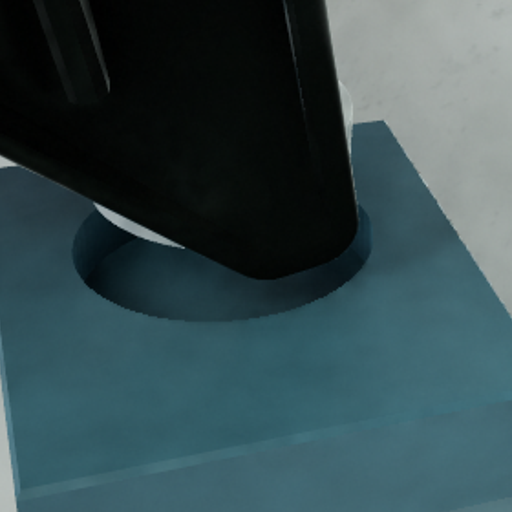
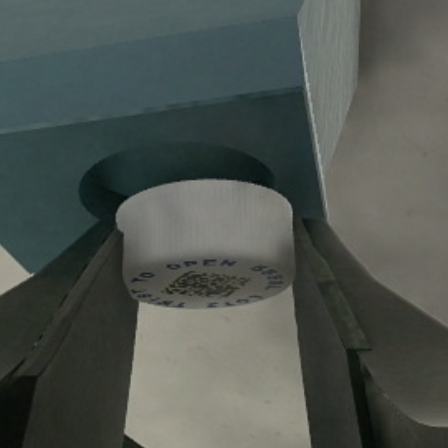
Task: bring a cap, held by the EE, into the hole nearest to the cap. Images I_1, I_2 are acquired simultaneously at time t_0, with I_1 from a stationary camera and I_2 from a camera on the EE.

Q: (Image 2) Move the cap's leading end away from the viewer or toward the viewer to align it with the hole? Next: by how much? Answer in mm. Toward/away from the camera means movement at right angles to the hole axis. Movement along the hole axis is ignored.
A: 0 mm

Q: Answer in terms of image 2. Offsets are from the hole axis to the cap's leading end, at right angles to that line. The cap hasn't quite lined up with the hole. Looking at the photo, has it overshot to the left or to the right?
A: It has overshot to the right.

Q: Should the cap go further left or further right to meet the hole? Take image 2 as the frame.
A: left
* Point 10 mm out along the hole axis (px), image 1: (222, 163)

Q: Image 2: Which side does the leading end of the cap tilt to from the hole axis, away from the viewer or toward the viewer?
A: Toward

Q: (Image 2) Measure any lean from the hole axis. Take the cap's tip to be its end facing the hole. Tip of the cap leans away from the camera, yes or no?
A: No
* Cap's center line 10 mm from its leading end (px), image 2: (206, 271)
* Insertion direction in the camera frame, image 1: [-0.07, 0.89, 0.46]
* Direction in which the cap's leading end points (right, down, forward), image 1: [-0.14, 0.89, 0.44]
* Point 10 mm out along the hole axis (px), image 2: (179, 245)
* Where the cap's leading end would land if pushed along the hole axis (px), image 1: (222, 218)
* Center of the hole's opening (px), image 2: (178, 194)
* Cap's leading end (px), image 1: (221, 185)
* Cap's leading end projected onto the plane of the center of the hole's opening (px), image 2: (203, 192)
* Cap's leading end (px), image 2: (204, 215)
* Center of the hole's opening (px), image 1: (226, 237)
